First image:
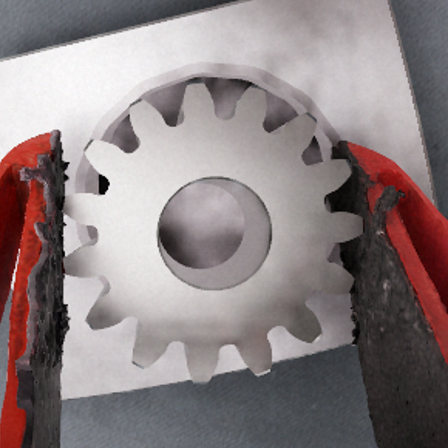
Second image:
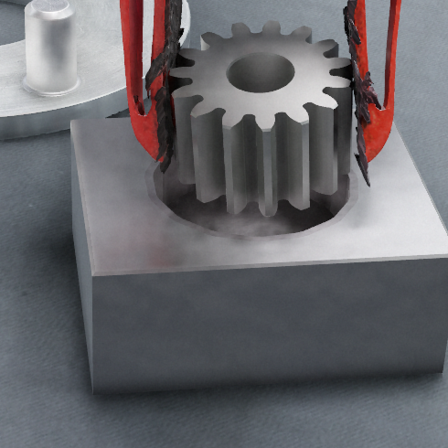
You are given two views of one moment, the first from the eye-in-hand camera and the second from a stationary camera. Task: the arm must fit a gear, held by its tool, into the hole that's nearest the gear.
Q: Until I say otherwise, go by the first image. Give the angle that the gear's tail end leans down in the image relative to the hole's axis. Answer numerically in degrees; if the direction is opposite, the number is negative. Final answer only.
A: -9

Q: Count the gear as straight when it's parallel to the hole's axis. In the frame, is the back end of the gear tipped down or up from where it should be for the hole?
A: up

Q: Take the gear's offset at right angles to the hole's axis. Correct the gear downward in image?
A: No

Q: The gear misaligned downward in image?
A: Yes

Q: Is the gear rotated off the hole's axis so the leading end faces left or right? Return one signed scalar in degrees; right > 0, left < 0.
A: -4

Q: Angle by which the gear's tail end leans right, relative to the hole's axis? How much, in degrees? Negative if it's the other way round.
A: 4
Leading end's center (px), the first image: (201, 226)
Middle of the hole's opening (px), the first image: (214, 203)
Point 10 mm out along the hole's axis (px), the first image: (215, 212)
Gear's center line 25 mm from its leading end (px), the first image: (214, 233)
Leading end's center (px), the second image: (263, 158)
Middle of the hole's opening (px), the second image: (252, 181)
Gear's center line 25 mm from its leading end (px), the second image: (260, 73)
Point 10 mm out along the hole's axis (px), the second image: (254, 145)
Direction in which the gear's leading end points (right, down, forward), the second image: [0.05, 0.74, 0.67]
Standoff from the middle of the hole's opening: 0.0044 m
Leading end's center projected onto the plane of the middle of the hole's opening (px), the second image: (262, 174)
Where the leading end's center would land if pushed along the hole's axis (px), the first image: (201, 221)

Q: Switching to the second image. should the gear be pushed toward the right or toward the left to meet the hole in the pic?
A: toward the left

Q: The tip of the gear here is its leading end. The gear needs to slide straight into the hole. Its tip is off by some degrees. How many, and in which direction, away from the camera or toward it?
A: 8 degrees, away from the camera.

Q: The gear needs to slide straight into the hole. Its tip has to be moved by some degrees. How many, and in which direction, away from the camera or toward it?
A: 8 degrees, toward the camera.
